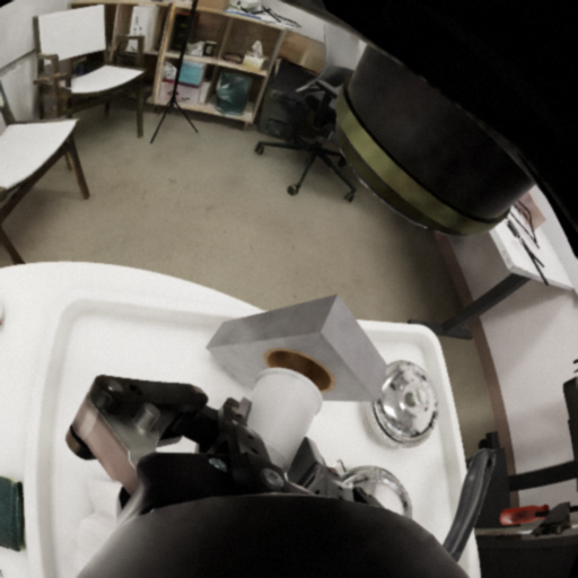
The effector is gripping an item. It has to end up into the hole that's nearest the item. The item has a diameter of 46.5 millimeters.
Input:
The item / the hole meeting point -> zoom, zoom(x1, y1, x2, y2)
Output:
zoom(200, 330, 370, 500)
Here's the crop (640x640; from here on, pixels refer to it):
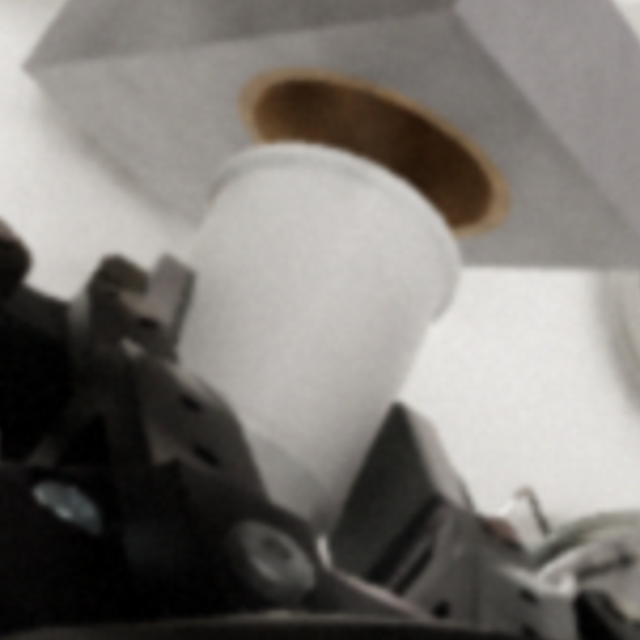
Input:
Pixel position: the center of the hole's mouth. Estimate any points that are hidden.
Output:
[370, 160]
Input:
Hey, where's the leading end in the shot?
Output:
[332, 241]
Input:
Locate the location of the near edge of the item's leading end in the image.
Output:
[372, 160]
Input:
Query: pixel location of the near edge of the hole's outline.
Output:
[397, 103]
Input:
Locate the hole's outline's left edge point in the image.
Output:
[254, 104]
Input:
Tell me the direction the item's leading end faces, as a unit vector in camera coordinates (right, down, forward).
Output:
[0.34, -0.44, 0.83]
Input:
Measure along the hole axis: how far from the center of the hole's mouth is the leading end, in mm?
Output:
19.1 mm
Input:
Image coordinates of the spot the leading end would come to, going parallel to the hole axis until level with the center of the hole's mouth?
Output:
[374, 154]
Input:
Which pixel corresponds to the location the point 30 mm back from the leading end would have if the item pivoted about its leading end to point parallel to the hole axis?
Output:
[257, 390]
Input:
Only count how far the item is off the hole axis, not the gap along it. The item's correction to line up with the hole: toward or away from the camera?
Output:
Away
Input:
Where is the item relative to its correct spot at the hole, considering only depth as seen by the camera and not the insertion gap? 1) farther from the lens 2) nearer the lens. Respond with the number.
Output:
2
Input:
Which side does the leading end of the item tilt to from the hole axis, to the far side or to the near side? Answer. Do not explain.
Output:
far side
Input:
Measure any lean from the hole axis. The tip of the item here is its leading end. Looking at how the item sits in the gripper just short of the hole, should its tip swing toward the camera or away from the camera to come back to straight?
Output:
Its tip should swing 17.5° toward the camera.
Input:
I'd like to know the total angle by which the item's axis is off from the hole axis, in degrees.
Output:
17.5°
